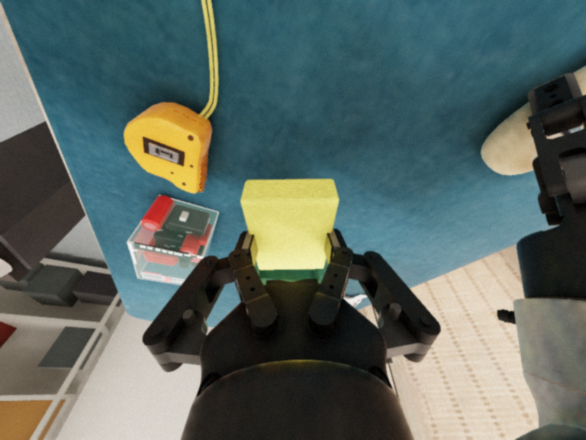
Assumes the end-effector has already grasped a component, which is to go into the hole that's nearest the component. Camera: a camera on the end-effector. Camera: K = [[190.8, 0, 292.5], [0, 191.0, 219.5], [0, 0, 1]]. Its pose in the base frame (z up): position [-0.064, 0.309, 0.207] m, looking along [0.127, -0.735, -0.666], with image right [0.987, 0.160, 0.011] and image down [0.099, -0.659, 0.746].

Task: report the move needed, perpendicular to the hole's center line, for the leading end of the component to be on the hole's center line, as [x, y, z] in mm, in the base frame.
[2.0, 0.0, -2.1]
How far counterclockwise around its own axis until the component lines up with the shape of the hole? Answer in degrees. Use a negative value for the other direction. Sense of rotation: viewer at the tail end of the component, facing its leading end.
0
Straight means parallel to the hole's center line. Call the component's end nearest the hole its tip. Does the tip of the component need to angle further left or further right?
Further left
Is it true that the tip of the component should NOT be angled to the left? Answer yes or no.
no
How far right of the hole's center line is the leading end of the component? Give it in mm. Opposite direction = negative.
-1.3
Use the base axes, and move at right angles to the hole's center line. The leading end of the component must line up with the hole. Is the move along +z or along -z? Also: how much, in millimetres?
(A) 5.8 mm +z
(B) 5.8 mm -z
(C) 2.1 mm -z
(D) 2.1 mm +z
C
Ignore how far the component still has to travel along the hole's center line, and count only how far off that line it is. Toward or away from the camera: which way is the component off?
Toward the camera
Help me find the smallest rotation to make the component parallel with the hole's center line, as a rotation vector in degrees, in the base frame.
[2, 0, -9]
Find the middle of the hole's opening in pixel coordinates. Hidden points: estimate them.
(289, 268)
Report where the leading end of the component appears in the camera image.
(291, 259)
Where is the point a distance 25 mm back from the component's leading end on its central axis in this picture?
(290, 246)
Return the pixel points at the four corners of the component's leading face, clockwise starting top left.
(261, 250), (320, 249), (323, 269), (258, 270)
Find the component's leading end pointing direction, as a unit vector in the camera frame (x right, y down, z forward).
[0.00, 0.69, 0.73]
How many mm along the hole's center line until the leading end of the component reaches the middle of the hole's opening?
25.0 mm
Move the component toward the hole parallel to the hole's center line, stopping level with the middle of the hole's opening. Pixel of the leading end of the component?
(288, 270)
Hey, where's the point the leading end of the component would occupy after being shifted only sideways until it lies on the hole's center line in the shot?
(292, 258)
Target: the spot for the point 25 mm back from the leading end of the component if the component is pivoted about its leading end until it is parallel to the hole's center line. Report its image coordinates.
(295, 247)
